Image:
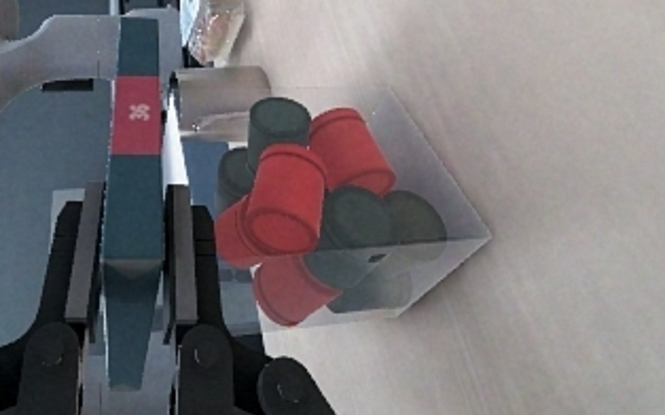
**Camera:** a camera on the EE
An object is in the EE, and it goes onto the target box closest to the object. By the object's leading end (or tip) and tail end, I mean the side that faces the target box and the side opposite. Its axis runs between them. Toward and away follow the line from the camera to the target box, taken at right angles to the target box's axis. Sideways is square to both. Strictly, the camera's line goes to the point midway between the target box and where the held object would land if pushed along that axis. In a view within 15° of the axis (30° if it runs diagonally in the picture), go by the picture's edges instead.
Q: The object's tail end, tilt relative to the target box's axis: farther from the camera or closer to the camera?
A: farther
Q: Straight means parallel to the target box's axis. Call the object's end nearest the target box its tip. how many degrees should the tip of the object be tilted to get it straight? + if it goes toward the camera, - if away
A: -4°
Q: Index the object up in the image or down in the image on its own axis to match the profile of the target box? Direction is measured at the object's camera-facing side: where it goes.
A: up
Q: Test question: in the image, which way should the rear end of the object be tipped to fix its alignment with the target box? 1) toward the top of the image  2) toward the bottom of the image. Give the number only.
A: 2
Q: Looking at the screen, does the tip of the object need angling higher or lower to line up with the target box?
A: Higher
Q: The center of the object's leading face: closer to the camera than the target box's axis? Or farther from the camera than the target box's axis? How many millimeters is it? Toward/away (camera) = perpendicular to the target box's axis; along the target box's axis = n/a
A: Hard to tell from this view: probably between 20.0 mm closer and 5.0 mm farther. I'd look again from closer, or from another side.
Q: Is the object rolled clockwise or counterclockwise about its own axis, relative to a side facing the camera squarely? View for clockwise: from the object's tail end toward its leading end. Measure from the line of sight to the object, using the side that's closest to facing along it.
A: counterclockwise
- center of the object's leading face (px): (149, 216)
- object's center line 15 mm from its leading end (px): (115, 216)
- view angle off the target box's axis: 80 degrees
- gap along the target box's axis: 11.4 mm
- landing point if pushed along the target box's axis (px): (174, 215)
